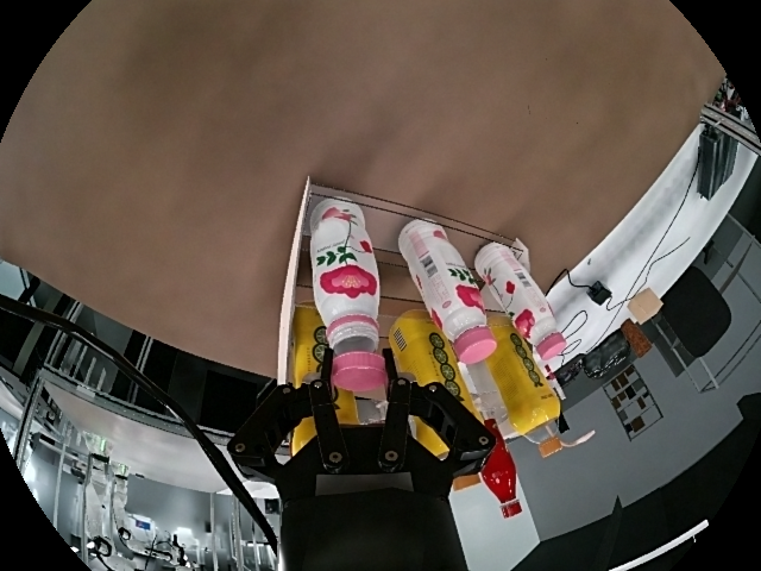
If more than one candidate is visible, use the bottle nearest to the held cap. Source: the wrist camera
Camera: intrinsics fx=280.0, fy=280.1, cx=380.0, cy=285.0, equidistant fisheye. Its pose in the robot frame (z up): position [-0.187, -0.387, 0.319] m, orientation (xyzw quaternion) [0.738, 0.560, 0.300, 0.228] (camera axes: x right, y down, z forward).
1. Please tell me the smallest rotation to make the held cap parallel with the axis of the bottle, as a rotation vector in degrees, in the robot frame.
[-7, 0, 0]
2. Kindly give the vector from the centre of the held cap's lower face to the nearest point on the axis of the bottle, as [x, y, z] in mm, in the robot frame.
[-4.0, 0.3, 0.0]
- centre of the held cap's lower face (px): [358, 366]
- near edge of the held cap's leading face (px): [356, 351]
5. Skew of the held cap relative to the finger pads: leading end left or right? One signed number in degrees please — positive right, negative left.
0
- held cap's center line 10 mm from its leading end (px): [359, 378]
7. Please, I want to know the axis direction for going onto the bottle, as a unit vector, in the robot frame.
[0.00, 0.00, -1.00]
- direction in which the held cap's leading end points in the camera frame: [-0.07, -0.70, 0.71]
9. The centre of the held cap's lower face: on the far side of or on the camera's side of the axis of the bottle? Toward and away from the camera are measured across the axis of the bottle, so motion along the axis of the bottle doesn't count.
far side
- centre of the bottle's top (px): [355, 348]
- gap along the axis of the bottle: 12.9 mm
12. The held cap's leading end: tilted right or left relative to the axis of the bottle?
right
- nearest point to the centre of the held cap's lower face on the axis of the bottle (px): [357, 363]
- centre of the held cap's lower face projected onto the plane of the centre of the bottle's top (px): [356, 351]
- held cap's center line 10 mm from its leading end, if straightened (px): [361, 377]
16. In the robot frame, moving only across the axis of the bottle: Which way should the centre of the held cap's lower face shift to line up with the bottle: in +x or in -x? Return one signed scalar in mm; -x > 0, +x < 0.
4.0
